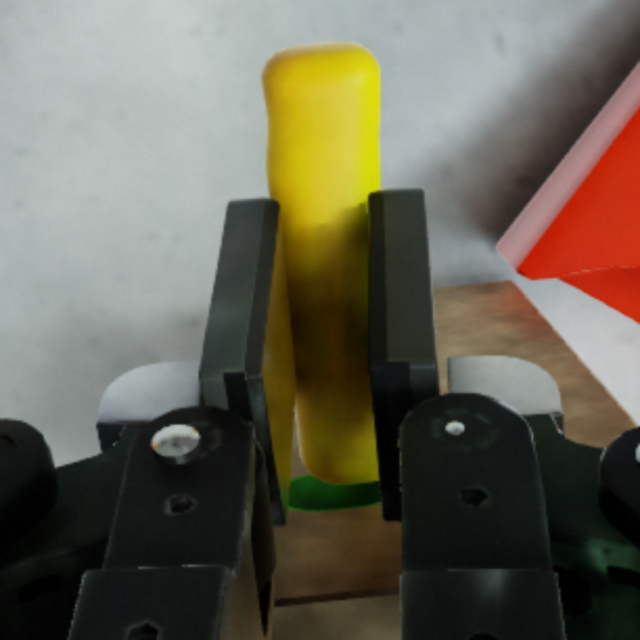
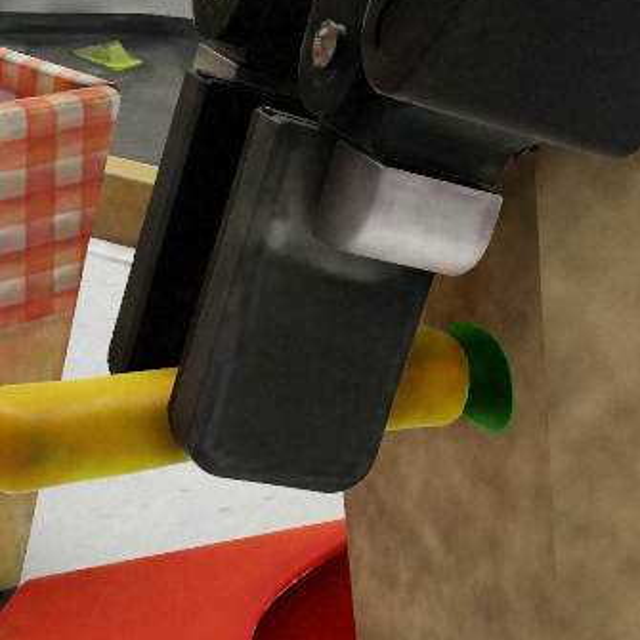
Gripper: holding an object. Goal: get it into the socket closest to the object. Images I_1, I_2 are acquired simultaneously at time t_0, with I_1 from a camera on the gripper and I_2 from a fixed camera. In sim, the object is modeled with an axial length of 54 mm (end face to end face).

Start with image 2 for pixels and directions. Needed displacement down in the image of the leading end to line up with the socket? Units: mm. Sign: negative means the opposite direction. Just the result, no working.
1

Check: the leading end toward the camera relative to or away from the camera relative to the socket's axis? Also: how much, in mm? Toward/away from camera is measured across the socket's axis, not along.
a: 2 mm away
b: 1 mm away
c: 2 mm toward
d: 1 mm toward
a

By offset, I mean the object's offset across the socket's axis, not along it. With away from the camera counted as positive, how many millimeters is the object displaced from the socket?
2 mm

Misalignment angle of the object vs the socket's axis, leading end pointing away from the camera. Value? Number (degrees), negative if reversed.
1
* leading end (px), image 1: (356, 472)
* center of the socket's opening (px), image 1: (339, 489)
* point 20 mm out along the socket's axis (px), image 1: (324, 337)
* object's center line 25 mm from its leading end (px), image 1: (339, 283)
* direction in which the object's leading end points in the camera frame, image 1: [0.10, 0.97, 0.22]
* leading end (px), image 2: (451, 370)
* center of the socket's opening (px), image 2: (478, 376)
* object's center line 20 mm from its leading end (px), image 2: (292, 394)
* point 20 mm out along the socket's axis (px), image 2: (321, 409)
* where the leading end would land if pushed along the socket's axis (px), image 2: (469, 367)
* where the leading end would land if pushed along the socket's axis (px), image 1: (357, 489)
